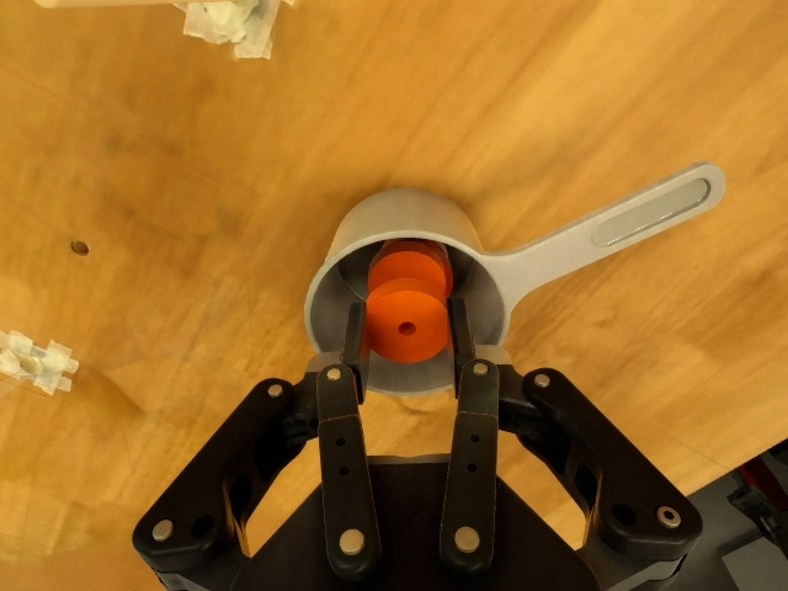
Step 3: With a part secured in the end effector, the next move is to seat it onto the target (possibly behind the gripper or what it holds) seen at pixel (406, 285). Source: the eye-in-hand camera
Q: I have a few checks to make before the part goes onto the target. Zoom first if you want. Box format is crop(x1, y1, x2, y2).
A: crop(310, 190, 480, 360)
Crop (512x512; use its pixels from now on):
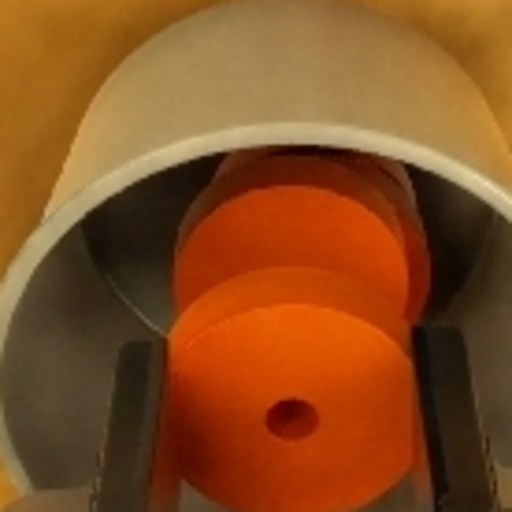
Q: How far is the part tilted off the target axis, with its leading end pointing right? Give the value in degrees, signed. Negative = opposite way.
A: -0.1
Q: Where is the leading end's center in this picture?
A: [290, 376]
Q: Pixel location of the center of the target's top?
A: [290, 289]
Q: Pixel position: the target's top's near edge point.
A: [288, 184]
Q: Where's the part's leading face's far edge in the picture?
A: [293, 476]
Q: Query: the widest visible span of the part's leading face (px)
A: 261
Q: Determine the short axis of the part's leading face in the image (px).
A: 211
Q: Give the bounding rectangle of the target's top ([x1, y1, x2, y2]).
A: [171, 187, 408, 383]
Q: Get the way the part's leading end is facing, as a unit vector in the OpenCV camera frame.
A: [0.01, -0.56, 0.83]
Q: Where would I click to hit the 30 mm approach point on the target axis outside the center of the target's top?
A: [293, 409]
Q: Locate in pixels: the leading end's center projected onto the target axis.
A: [292, 387]
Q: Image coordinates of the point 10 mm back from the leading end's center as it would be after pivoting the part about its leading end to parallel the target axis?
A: [291, 420]
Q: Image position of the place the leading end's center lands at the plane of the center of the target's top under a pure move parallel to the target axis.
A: [289, 279]
